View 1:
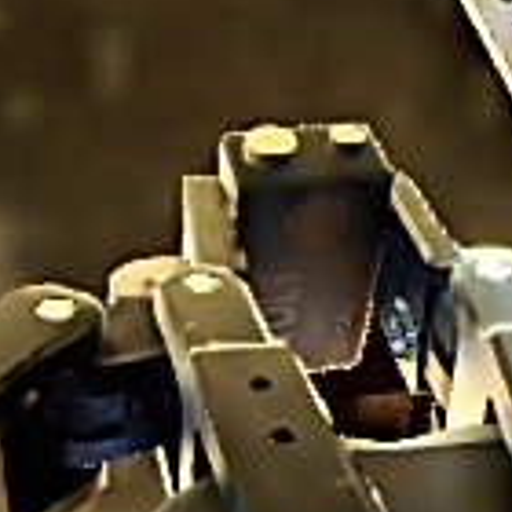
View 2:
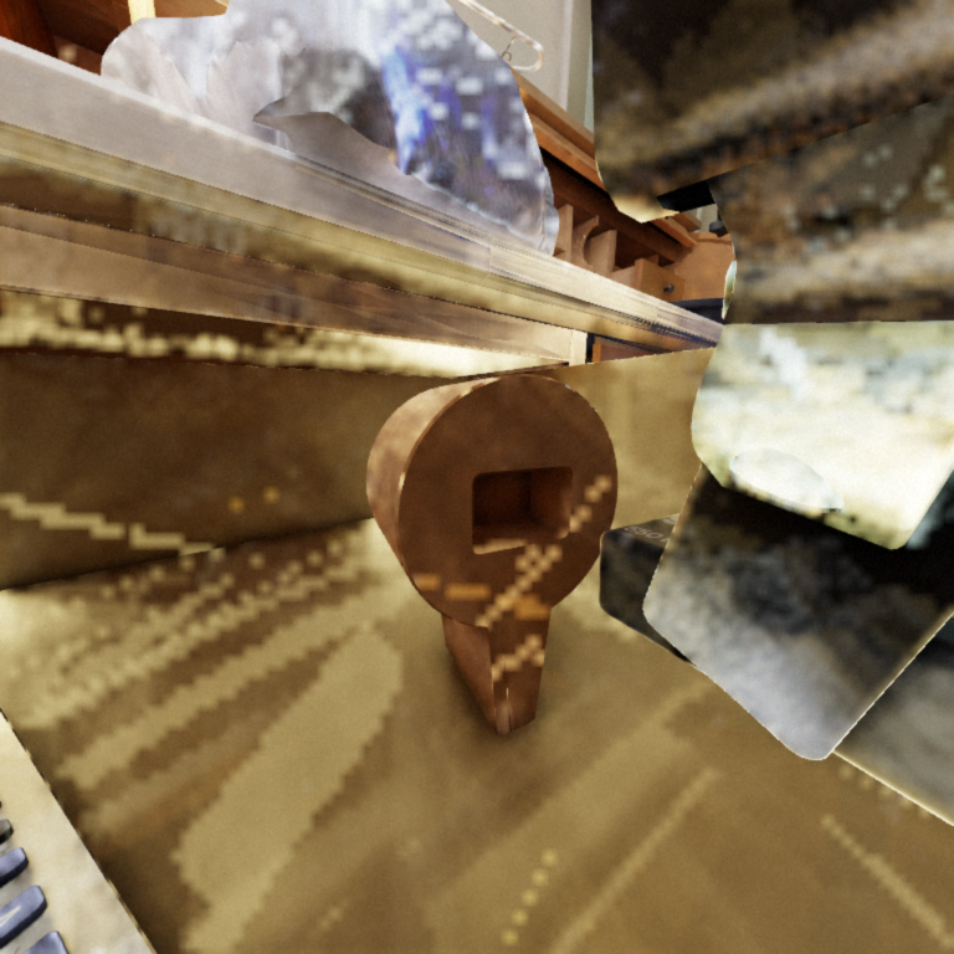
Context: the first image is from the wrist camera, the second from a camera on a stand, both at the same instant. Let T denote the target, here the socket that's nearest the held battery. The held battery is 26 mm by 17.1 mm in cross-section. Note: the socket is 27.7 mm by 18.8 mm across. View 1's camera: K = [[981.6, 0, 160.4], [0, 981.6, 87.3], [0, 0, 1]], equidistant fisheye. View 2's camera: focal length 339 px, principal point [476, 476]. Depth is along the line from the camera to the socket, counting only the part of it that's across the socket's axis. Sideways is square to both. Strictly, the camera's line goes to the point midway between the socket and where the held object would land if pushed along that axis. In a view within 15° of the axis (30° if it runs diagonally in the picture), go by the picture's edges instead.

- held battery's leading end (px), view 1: [283, 345]
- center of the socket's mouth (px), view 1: [364, 431]
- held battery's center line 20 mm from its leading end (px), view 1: [294, 267]
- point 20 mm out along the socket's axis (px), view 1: [382, 360]
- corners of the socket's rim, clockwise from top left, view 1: [287, 405], [414, 390], [443, 456], [309, 475]
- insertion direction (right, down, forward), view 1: [-0.03, 0.88, 0.48]
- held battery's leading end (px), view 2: [639, 557]
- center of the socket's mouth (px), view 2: [525, 508]
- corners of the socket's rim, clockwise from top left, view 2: [472, 473], [573, 465], [569, 536], [472, 555]
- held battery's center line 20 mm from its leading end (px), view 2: [747, 599]
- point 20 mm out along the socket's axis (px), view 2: [585, 536]
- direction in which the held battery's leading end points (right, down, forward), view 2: [-0.46, -0.13, 0.88]
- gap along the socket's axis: 18.6 mm
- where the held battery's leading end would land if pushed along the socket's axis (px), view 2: [578, 530]
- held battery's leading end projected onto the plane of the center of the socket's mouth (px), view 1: [273, 411]
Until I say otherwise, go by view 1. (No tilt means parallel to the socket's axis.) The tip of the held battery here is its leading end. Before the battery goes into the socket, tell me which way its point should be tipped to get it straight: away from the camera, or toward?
Toward
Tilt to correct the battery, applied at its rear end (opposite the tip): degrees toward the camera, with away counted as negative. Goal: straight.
-3°
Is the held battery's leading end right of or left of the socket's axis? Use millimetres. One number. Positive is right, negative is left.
-18.8
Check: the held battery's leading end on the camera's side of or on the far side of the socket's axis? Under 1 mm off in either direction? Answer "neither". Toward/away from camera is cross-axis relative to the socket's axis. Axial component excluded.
neither
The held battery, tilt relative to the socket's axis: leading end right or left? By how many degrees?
0 degrees
